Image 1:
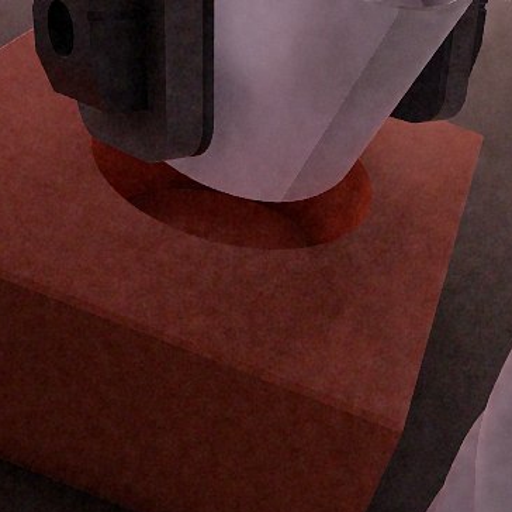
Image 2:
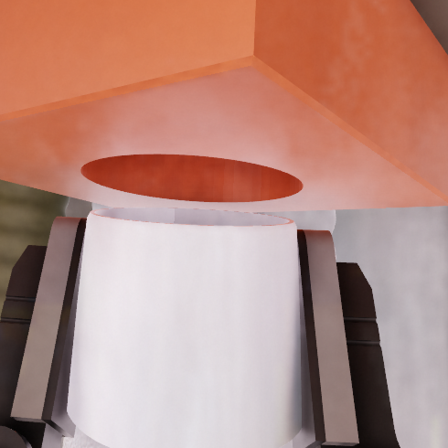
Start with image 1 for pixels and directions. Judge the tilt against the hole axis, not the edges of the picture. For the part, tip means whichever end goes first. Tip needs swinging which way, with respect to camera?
Toward the camera.
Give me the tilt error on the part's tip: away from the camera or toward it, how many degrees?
Away from the camera, 9°
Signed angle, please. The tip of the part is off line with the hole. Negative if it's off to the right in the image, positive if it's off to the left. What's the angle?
10°
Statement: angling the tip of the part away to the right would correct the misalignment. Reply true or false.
true
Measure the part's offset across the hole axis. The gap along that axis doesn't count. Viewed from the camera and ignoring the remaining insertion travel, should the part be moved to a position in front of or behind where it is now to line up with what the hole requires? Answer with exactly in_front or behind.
in_front
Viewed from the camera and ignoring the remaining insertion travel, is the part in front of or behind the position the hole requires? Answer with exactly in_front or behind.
behind
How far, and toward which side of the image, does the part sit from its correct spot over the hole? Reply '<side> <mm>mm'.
left 1.9mm
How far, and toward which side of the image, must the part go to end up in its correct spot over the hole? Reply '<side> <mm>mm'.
right 1.9mm
